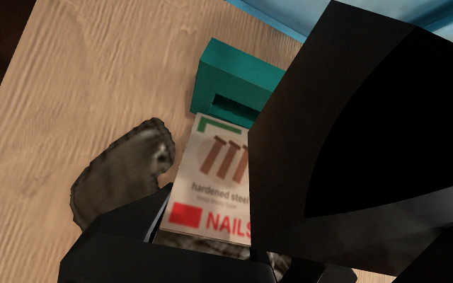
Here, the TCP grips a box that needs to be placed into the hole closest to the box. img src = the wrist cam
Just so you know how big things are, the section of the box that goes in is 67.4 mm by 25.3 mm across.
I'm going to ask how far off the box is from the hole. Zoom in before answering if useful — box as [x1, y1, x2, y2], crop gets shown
[100, 20, 340, 260]
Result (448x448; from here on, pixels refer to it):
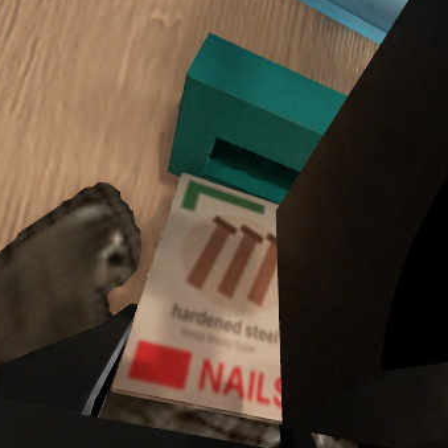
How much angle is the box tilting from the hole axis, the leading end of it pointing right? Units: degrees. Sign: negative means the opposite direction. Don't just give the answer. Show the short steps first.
Leading end at (240, 207)
50 mm back along its center line: (223, 300)
If it were straight, that would be at (213, 297)
The difference has a component of 10.2 px right
At about 2.31 px/mm, that's 10.2 / 2.31 = 4.4 mm
Its rear end leans asin(4.4 / 50) = 5° that way, so its leading end points left
Final answer: -5
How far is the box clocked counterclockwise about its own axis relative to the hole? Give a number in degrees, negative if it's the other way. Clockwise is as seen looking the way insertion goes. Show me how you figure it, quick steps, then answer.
Across its leading end, its midline runs from (176, 186) to (299, 226)
Matched to the hole, that would run from (176, 187) to (300, 225)
So it's rolled about 2° clockwise
Final answer: -2
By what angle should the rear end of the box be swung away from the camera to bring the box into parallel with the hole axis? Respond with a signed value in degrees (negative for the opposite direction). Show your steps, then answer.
If it were straight, the box would be seen about 55° from end-on
It's seen about 55° from end-on
Its rear end leans 55 - 55 = 0°
Final answer: 0
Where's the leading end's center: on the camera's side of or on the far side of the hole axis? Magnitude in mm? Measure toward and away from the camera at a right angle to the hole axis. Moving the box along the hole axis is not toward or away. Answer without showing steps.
far side, 16.7 mm
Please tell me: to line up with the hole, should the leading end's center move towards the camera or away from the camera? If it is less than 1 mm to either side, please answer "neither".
towards
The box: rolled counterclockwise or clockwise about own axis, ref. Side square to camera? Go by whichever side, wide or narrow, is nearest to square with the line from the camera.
clockwise
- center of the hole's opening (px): (275, 183)
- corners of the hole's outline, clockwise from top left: (215, 136), (354, 194), (324, 221), (202, 172)
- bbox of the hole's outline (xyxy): [202, 136, 354, 221]
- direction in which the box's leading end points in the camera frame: [0.15, -0.84, 0.52]
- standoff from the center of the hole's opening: 6.9 mm
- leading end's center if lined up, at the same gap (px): (272, 194)
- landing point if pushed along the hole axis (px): (243, 196)
